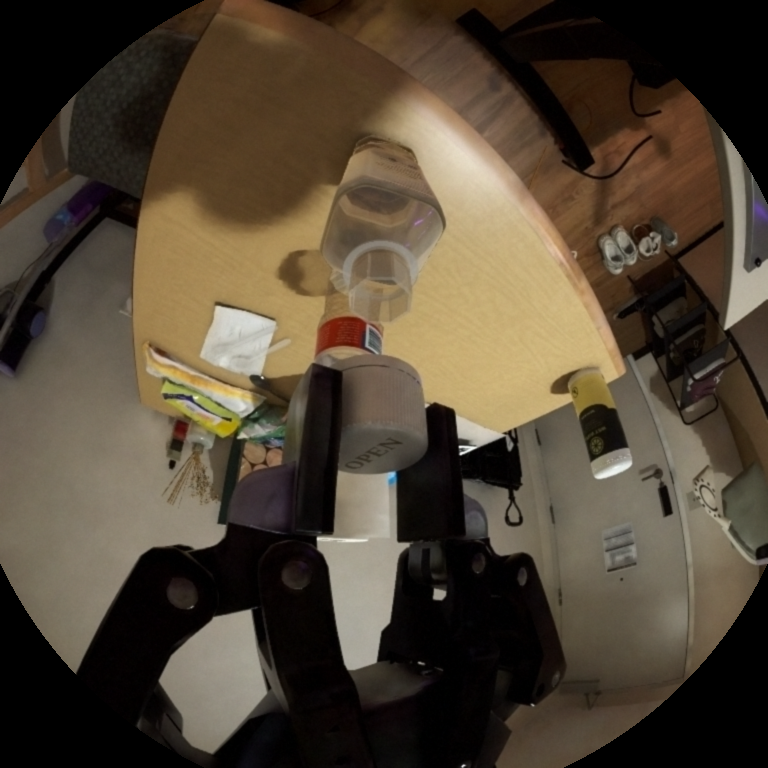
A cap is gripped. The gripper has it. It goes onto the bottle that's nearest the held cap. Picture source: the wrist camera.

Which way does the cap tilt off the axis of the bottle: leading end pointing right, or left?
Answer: left
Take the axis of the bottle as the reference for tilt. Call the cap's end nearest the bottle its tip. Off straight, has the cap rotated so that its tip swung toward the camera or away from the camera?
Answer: Away from the camera
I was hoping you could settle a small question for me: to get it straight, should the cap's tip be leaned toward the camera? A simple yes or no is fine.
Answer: Yes
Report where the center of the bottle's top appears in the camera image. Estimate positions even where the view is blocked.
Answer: (380,302)
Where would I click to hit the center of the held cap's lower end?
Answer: (369,390)
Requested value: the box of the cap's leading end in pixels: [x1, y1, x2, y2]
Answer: [317, 353, 421, 418]
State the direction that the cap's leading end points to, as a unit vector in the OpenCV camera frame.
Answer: [-0.06, -0.78, 0.63]
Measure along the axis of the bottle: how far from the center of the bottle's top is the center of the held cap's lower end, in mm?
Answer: 40.4 mm
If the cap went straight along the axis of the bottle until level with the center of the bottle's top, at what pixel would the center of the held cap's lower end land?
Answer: (372,300)
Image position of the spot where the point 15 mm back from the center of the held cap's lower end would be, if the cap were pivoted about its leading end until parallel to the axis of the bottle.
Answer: (368,436)
